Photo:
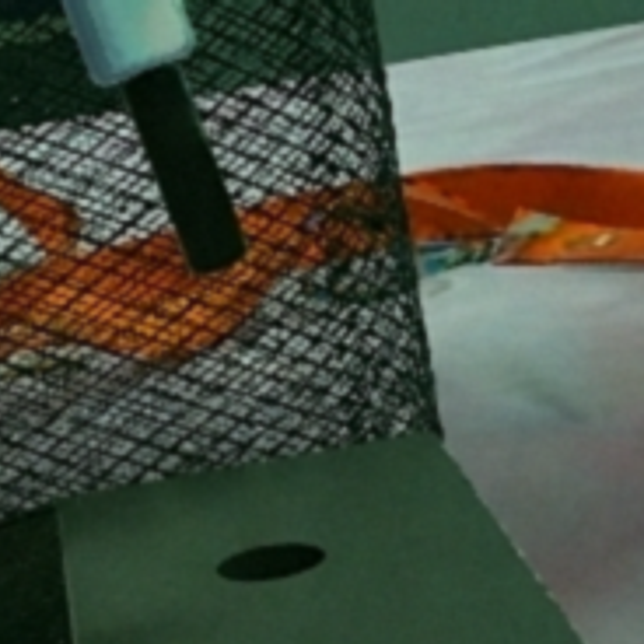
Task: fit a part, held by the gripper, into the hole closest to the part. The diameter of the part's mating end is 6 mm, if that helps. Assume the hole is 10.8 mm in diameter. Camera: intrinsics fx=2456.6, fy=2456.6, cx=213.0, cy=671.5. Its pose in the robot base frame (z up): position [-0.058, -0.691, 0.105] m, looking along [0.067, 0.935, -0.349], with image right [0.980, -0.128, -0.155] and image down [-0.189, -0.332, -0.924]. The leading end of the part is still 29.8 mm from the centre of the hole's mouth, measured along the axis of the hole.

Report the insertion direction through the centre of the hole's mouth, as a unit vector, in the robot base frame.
[0.00, 0.00, -1.00]

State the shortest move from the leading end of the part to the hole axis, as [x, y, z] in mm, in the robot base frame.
[0.4, 2.4, 0.0]

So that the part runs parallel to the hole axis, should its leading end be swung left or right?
left

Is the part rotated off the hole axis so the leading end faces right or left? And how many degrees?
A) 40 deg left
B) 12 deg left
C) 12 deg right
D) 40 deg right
C

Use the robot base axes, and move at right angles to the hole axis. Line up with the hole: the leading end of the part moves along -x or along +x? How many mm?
0 mm

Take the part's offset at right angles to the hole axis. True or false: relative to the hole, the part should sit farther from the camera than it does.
True

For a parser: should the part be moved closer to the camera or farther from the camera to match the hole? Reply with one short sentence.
It should be moved farther from the camera.

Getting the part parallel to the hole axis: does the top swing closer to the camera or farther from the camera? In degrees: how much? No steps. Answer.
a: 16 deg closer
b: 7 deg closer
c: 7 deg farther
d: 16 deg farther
b

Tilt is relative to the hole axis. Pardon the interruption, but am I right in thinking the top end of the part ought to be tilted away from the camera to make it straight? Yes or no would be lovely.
No
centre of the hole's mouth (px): (270,562)
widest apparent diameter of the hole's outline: 111 px
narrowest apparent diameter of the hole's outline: 35 px
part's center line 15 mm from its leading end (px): (164,113)
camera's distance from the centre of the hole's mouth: 24.1 cm
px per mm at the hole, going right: 10.2
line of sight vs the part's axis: 86 deg
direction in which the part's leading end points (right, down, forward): [0.36, 0.91, 0.21]
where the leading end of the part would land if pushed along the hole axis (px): (270,570)
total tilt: 14 deg
